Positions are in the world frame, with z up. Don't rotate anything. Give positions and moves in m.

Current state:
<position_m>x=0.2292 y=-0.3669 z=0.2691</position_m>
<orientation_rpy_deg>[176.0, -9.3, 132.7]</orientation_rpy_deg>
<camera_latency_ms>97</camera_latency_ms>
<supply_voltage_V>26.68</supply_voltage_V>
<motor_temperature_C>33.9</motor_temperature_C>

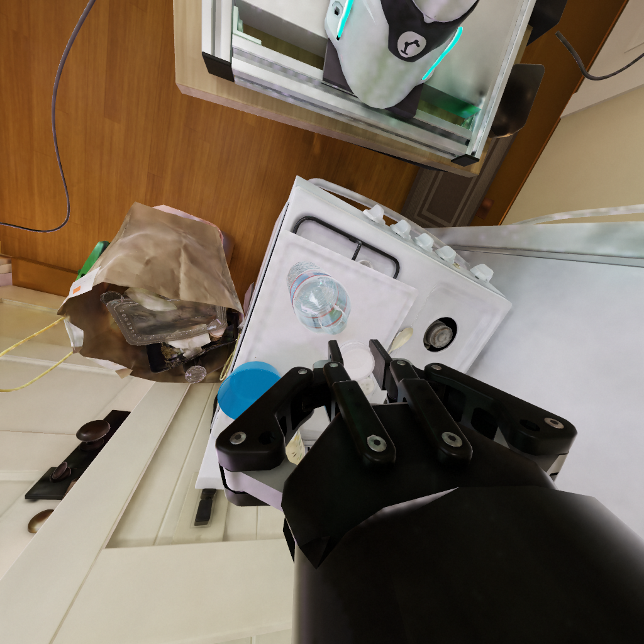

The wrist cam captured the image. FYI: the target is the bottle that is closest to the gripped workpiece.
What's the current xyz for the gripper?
x=0.2292 y=-0.3669 z=0.2691
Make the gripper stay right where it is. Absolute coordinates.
x=0.2292 y=-0.3669 z=0.2691
